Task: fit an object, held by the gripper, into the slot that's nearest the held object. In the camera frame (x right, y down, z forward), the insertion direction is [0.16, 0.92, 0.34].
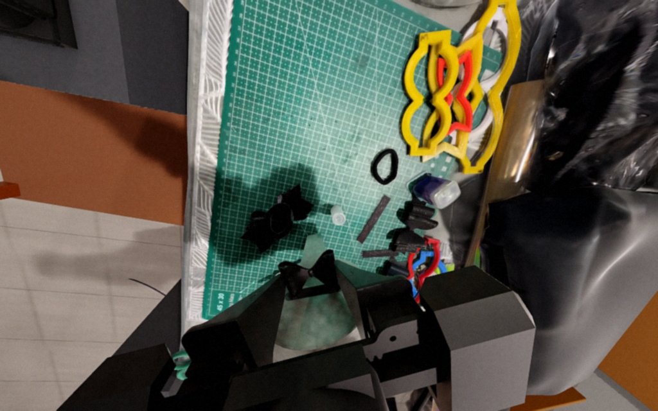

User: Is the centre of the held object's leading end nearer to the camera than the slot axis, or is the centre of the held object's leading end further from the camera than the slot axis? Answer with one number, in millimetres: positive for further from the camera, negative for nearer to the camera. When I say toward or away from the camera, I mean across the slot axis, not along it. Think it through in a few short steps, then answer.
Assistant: Leading end at [314, 289], slot at [314, 291]
Gap along the axis ≈ 1.5 mm
Pushed straight in, it lands at [314, 291]
Its miss has a component of 0.1 px nearer to the camera
Scale that way ≈ 0.81 px/mm
Offset = 0.1 / 0.81 = 0.1 mm
Answer: -0.1

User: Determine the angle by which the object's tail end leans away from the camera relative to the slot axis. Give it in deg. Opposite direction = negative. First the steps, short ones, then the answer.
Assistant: If it were straight, the object would be seen about 48° from end-on
It's seen about 50° from end-on
Its tail end leans 50 - 48 = 2° further from the camera, so its leading end points nearer to the camera
Answer: +2

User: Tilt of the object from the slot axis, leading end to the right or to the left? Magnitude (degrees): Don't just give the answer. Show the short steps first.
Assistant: Leading end at [314, 289]
30 mm back along its center line: [306, 261]
If it were straight, that would be at [307, 262]
The difference has a component of 0.7 px to the left
At about 1.2 px/mm, that's 0.7 / 1.2 = 0.6 mm
Its tail end leans asin(0.6 / 30) = 1° that way, so its leading end points to the right
Answer: 1 deg right
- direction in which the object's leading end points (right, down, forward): [0.20, 0.93, 0.30]
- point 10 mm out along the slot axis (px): [312, 282]
